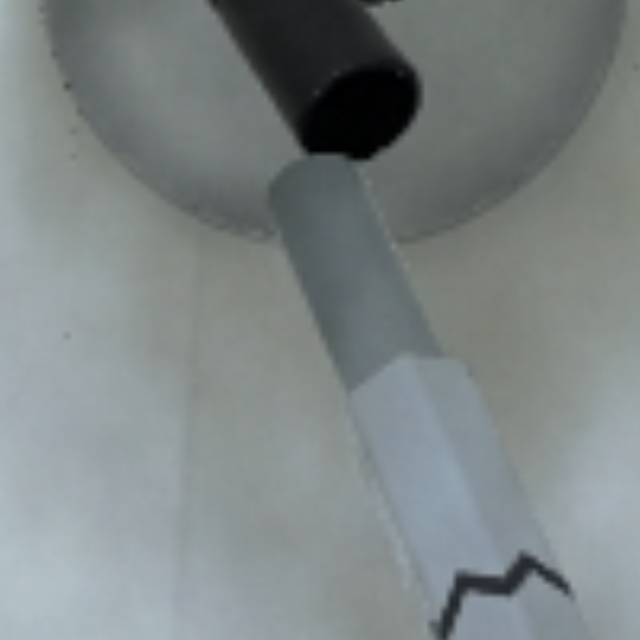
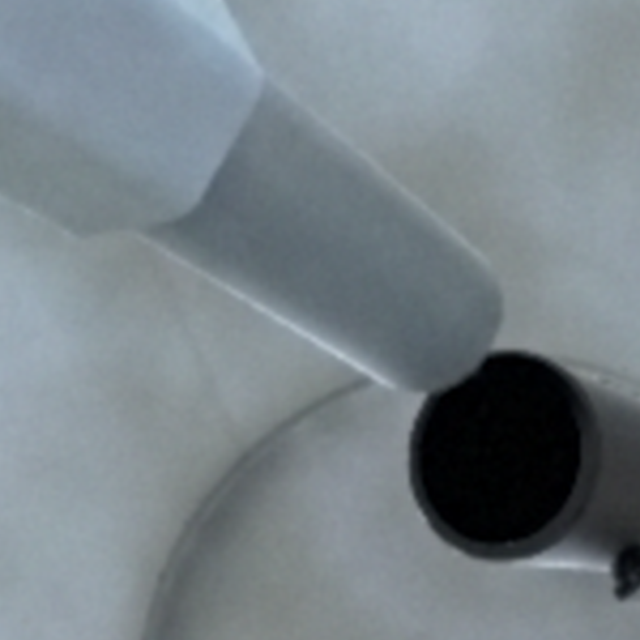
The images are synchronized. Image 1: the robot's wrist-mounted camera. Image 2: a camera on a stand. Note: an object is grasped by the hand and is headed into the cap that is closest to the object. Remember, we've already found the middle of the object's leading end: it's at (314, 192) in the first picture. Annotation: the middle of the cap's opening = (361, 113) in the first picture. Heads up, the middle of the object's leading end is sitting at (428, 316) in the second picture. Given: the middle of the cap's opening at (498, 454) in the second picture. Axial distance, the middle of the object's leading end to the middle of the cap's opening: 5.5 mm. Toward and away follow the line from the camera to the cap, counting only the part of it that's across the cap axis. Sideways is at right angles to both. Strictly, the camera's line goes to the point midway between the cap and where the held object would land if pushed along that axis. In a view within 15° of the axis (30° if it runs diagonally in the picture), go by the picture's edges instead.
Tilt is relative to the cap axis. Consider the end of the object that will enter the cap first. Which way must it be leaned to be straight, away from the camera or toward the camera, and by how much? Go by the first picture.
Toward the camera, 6°

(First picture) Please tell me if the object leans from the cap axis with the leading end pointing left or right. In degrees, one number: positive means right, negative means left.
+7

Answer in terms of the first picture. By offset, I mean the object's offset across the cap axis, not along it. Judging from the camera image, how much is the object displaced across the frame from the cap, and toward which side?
7 mm toward the left
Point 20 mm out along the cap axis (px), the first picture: (462, 259)
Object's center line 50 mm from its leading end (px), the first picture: (502, 618)
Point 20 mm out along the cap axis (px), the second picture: (302, 410)
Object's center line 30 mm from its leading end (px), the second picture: (96, 81)
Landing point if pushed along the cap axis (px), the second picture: (474, 333)
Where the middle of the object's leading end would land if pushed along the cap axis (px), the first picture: (288, 153)

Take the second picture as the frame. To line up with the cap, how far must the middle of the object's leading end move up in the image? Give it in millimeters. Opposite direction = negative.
-6

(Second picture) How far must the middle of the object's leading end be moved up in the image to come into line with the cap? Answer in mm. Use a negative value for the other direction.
-6
